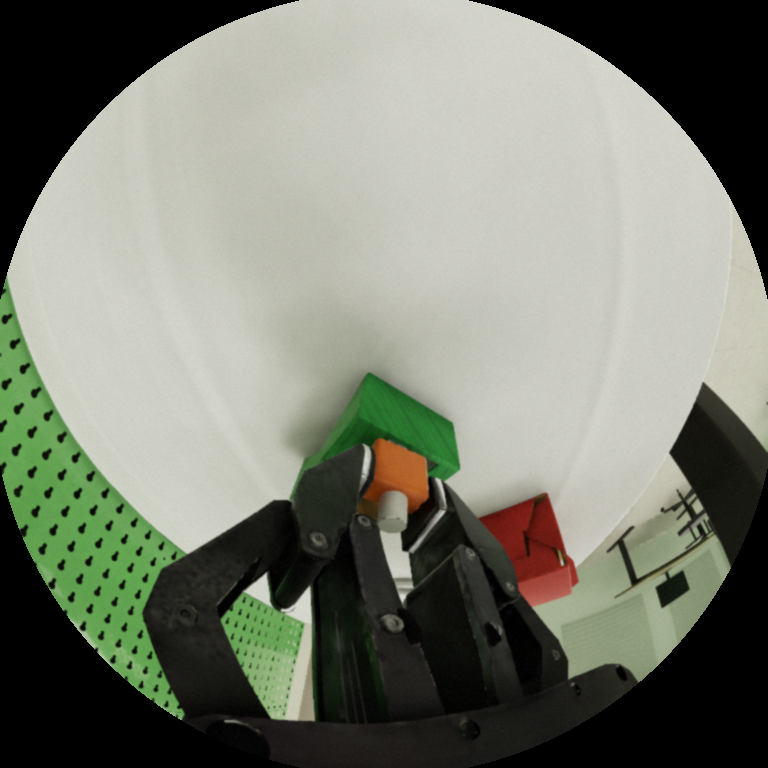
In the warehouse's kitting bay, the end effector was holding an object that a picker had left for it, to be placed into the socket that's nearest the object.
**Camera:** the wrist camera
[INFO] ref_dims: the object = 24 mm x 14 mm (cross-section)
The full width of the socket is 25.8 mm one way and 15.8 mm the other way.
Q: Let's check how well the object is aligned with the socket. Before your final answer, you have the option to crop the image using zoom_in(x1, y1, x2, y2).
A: zoom_in(270, 380, 480, 590)
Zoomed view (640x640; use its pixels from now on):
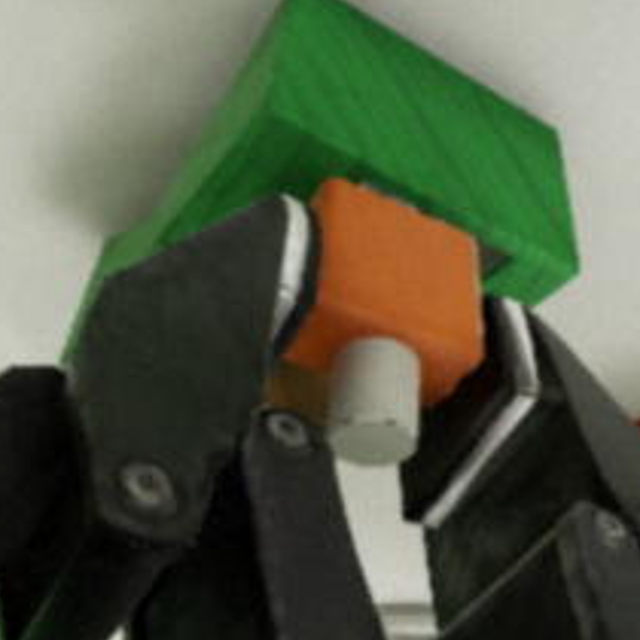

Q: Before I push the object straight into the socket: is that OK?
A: Not yet. Swing the object's tail end 6° away from the viewer, pivoting on its leading end. Turn it 7° clockwise, as seen from its tail end. Shift the object 3.6 mm to the right and 7.9 mm away from the viewer. Then guide it straight in.

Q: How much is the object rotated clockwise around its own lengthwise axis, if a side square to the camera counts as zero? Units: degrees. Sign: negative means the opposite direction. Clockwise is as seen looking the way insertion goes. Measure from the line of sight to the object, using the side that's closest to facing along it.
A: 26

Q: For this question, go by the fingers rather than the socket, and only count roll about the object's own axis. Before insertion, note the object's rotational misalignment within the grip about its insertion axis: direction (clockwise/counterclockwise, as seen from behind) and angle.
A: Counterclockwise, 3°

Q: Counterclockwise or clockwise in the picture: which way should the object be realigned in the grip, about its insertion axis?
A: clockwise

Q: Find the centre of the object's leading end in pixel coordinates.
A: (384, 232)

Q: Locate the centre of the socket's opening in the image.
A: (408, 252)

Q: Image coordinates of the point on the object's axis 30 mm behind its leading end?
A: (374, 402)

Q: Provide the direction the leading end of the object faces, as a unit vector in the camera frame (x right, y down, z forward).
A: [0.07, -0.44, 0.90]

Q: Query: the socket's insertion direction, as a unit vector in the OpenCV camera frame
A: [0.08, -0.54, 0.84]

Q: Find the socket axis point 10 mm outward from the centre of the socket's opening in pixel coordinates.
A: (405, 305)

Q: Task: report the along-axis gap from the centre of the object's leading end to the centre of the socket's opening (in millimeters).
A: 3.2 mm

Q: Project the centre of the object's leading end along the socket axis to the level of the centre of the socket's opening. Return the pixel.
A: (385, 215)

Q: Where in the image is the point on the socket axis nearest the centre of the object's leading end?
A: (407, 269)
